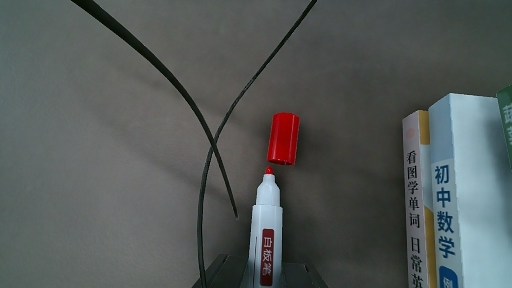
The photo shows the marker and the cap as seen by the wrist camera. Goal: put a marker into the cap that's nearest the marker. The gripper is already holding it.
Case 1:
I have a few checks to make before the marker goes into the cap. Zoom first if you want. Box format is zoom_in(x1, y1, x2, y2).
zoom_in(230, 140, 330, 240)
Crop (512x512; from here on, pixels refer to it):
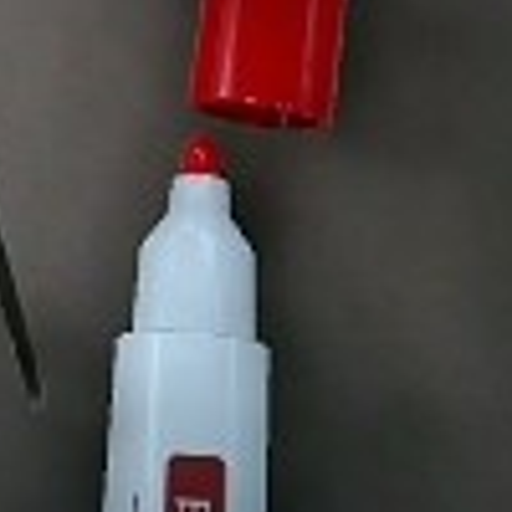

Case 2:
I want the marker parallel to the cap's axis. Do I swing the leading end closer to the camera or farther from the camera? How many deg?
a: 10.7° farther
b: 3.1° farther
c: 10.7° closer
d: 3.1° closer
c

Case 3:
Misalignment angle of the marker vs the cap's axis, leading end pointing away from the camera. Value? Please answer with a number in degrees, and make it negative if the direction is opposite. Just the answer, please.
10.7

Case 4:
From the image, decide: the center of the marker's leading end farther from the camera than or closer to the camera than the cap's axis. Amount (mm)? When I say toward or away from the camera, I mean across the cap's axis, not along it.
Hard to tell from this view: probably between 2.0 mm closer and 13.0 mm farther. I'd look again from closer, or from another side.

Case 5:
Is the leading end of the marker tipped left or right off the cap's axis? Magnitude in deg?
Left, 5.1°

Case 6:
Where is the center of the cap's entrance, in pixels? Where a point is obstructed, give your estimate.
(258, 116)

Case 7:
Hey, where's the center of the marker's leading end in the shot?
(202, 134)

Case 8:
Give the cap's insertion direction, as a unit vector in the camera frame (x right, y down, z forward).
[0.15, -0.96, 0.23]

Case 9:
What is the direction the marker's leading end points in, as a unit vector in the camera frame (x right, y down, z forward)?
[0.07, -0.91, 0.42]

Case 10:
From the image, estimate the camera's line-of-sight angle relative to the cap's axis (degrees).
80.6°

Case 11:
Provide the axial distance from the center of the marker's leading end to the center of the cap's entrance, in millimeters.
2.5 mm

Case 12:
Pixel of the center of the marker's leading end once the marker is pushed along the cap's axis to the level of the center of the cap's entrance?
(205, 113)

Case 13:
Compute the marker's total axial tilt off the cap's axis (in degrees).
11.9°
